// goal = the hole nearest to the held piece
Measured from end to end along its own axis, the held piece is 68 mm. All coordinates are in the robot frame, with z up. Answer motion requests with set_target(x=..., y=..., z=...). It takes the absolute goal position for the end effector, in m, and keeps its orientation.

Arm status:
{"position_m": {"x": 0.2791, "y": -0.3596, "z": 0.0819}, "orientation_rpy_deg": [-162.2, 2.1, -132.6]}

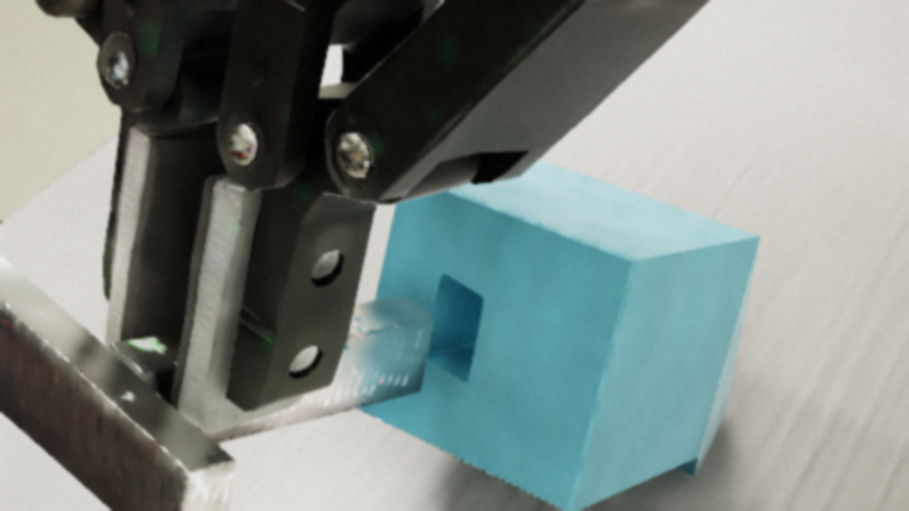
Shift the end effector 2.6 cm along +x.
set_target(x=0.3051, y=-0.3596, z=0.0819)

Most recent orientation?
[-162.2, 2.1, -132.6]
